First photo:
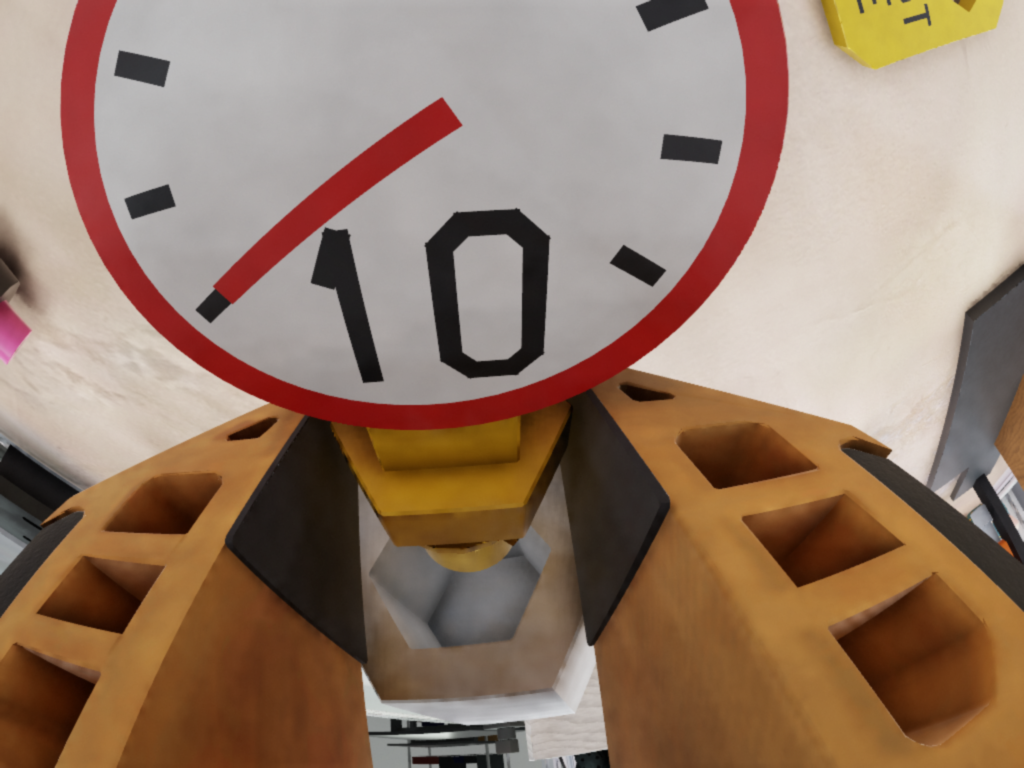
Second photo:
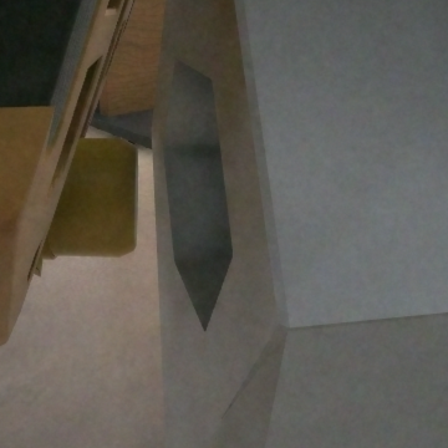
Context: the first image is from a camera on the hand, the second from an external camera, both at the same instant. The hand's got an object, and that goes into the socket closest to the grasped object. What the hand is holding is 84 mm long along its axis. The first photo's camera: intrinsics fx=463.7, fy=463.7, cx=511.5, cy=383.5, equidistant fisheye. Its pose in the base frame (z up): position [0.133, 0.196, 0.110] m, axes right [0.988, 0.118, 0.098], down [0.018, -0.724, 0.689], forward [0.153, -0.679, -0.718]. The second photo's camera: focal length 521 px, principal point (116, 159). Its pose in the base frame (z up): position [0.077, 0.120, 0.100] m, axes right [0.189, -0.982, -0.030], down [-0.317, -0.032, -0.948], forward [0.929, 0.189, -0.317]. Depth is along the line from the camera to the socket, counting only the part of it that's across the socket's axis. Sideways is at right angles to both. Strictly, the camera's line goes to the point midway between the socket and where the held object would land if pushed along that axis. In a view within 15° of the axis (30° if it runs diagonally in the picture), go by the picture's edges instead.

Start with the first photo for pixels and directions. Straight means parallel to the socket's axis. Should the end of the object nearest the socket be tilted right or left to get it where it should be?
right
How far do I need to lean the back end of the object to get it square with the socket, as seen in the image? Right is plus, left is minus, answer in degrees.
-8.4°
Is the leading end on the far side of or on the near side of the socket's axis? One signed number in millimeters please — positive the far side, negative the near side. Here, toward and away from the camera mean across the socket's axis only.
0
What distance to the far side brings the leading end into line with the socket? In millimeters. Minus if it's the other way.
0
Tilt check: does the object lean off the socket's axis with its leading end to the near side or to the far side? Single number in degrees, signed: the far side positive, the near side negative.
5.9
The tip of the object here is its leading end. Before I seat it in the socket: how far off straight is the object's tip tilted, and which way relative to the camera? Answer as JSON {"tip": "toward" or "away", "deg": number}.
{"tip": "away", "deg": 5.9}
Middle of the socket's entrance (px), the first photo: (455, 564)
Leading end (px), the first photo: (469, 533)
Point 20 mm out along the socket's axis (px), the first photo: (414, 506)
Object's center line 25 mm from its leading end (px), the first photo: (452, 437)
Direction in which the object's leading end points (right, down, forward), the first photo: [0.00, 0.70, 0.71]
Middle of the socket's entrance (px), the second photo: (189, 188)
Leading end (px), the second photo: (136, 197)
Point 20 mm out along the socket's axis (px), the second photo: (19, 200)
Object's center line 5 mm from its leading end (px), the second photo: (97, 197)
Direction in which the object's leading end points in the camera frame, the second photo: [1.00, 0.02, -0.06]
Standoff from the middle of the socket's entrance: 6 mm
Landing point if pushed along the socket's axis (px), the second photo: (181, 194)
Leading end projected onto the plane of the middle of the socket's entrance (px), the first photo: (477, 548)
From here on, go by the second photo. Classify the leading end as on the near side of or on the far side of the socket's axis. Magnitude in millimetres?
5 mm to the far side
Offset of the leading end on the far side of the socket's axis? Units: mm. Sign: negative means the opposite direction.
5
